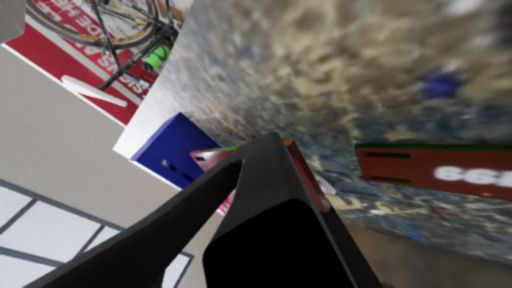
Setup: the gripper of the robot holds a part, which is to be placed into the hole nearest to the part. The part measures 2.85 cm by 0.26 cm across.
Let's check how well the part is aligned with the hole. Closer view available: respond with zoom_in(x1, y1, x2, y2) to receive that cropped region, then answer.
zoom_in(110, 28, 370, 288)
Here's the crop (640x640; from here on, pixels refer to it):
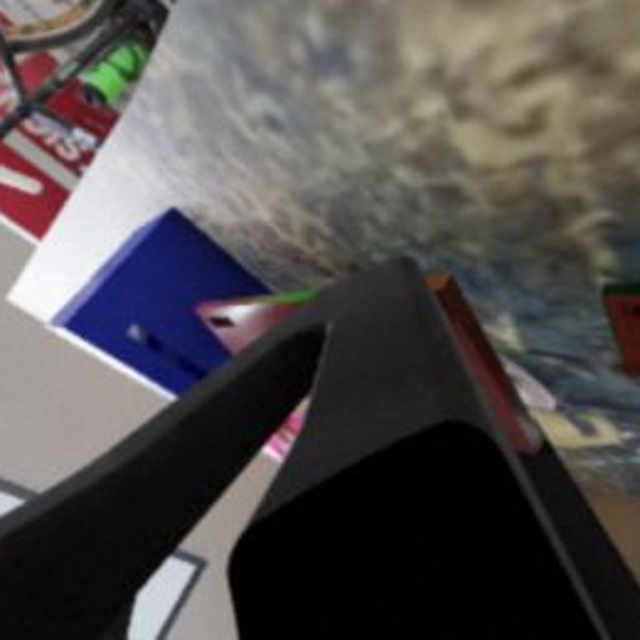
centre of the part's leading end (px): [232, 346]
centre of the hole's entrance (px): [170, 354]
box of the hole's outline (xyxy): [126, 323, 210, 382]
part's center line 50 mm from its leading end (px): [346, 358]
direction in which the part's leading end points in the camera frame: [-0.63, 0.07, 0.77]
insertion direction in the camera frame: [-0.65, 0.06, 0.75]
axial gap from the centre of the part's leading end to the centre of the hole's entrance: 33 mm
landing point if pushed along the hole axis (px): [189, 341]
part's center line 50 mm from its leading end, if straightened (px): [352, 359]
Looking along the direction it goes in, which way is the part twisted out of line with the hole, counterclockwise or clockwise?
It's twisted 13° clockwise out of line.
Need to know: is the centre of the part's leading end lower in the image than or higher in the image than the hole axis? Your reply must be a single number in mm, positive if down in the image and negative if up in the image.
-5
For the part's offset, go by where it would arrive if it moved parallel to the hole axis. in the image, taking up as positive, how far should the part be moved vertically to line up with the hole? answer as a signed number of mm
-5 mm
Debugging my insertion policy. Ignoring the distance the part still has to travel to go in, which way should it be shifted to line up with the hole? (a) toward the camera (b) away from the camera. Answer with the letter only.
a
